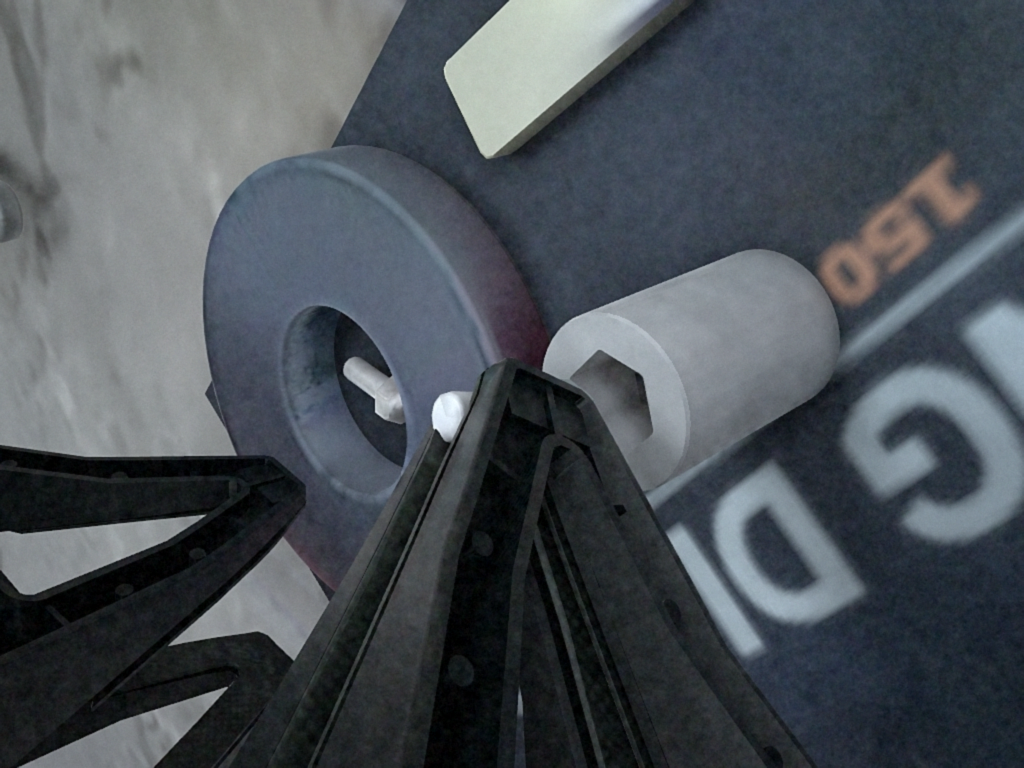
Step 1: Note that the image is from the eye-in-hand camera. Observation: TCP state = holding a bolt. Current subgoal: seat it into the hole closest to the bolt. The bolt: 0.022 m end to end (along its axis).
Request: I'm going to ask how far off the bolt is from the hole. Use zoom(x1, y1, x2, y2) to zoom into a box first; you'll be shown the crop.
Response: zoom(400, 290, 760, 650)
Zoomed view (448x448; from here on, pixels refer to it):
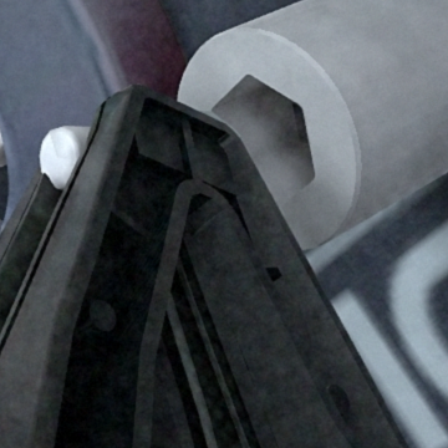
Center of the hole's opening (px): (261, 143)
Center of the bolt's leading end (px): (216, 158)
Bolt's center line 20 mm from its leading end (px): (69, 159)
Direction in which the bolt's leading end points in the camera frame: [0.73, 0.01, 0.68]
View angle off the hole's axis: 45.0°
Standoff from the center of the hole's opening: 3 mm
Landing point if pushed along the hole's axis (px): (232, 150)
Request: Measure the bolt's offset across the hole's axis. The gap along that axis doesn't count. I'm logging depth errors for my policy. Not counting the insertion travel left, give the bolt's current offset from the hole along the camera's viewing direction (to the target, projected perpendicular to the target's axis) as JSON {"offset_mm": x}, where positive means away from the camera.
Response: {"offset_mm": 4}
